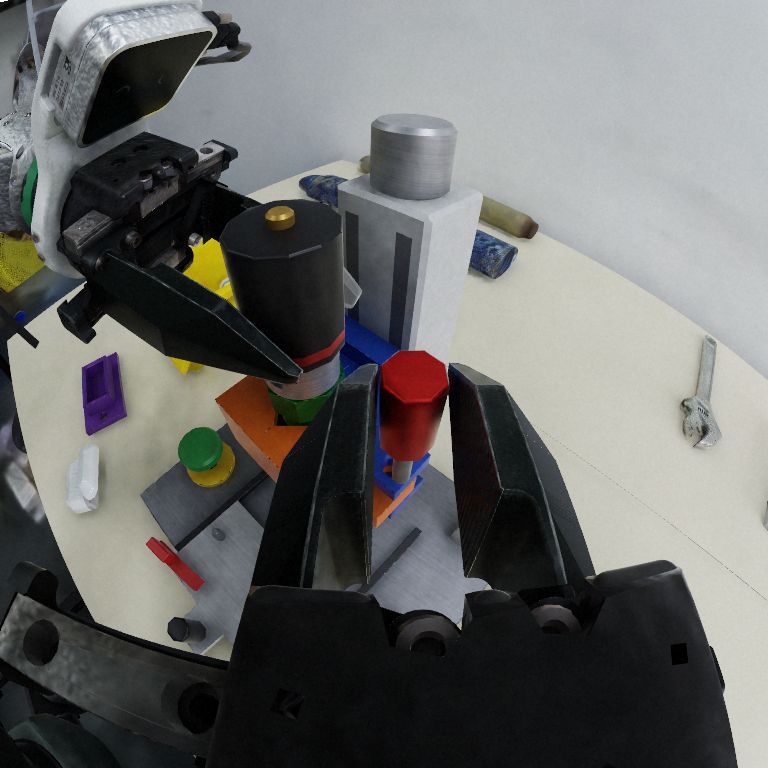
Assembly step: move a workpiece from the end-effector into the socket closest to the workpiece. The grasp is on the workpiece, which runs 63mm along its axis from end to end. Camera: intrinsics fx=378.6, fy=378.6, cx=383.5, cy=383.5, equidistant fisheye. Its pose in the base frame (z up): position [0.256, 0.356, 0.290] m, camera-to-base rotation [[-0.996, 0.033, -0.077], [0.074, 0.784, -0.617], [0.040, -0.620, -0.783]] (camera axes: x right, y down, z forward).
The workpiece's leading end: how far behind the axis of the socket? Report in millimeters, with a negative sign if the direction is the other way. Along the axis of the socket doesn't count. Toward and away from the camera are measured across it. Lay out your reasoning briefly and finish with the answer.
Bottom at (399, 480), socket at (392, 466)
Gap along the axis ≈ 4.5 mm
Pushed straight in, it lands at (399, 485)
Its miss has a component of 18.3 px toward the viewer
Scale that way ≈ 2.4 px/mm
Offset = 18.3 / 2.4 = 7.6 mm
So: -7.6
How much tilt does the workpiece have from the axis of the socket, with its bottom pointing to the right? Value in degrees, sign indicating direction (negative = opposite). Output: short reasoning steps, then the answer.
Bottom at (399, 480)
50 mm back along its center line: (410, 406)
If it were straight, that would be at (415, 399)
The difference has a component of 3.7 px to the left
At about 4.05 px/mm, that's 3.7 / 4.05 = 0.9 mm
Its rear end leans asin(0.9 / 50) = 1° that way, so its bottom points to the right
So: 1
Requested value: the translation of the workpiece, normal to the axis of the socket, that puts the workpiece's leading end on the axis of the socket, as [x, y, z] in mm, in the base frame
[1.7, -8.2, 0.0]
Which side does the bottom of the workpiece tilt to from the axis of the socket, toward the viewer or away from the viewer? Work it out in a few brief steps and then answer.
If it were straight, the workpiece would be seen about 24° from end-on
It's seen about 22° from end-on
Its rear end leans 24 - 22 = 2° toward the viewer, so its bottom points away from the viewer
So: away
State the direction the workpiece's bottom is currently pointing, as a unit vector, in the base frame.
[-0.03, -0.04, -1.00]
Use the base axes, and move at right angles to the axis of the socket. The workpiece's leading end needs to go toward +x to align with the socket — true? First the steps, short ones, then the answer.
Move to the right ≈ -3.5 mm, along [-0.97, 0.23, 0.00]
Move away from the viewer ≈ 7.6 mm, along [-0.23, -0.97, 0.00]
x: -3.5 × -0.97 + 7.6 × -0.23 = 1.6 mm
So: yes
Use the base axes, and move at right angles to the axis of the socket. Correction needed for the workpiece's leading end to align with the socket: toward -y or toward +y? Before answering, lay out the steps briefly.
Move to the right ≈ -3.5 mm, along [-0.97, 0.23, 0.00]
Move away from the viewer ≈ 7.6 mm, along [-0.23, -0.97, 0.00]
y: -3.5 × 0.23 + 7.6 × -0.97 = -8.2 mm
So: -y
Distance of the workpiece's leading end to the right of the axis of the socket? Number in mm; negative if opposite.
3.5
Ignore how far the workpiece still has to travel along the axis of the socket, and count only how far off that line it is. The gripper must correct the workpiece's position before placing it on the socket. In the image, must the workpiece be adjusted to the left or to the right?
To the left
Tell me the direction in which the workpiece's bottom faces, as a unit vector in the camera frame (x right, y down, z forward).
[-0.01, 0.59, 0.81]
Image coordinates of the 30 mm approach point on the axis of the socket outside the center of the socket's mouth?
(398, 424)
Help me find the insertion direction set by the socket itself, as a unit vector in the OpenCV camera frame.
[-0.04, 0.62, 0.78]
